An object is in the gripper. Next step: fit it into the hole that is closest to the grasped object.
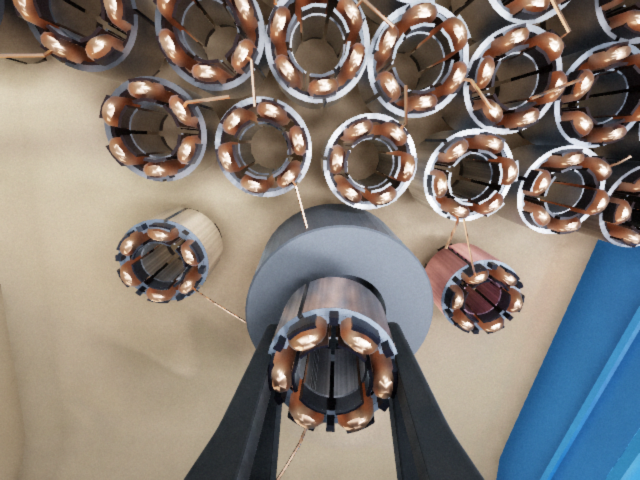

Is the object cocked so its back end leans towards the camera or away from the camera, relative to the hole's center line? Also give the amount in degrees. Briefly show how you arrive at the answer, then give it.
Leading end at (333, 319)
30 mm back along its center line: (332, 372)
If it were straight, that would be at (343, 379)
The difference has a component of 8.2 px towards the camera
At about 2.91 px/mm, that's 8.2 / 2.91 = 2.8 mm
Its back end leans asin(2.8 / 30) = 5° that way, so its leading end points away from the camera
So: Towards, 5 degrees

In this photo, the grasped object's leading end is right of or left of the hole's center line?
Left

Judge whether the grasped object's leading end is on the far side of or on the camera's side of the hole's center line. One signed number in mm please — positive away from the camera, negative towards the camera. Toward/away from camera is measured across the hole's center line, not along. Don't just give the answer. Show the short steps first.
Leading end at (333, 319), hole at (340, 316)
Gap along the axis ≈ 12.1 mm
Pushed straight in, it lands at (331, 303)
Its miss has a component of 14.8 px towards the camera
Scale that way ≈ 2.12 px/mm
Offset = 14.8 / 2.12 = 7.0 mm
So: -7.0
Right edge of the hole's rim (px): (385, 308)
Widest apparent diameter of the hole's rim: 92 px
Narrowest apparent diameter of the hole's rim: 79 px
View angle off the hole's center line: 33 degrees
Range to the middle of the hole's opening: 13.1 cm
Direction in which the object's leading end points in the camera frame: [0.06, -0.24, 0.97]
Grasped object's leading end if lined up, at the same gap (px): (343, 334)
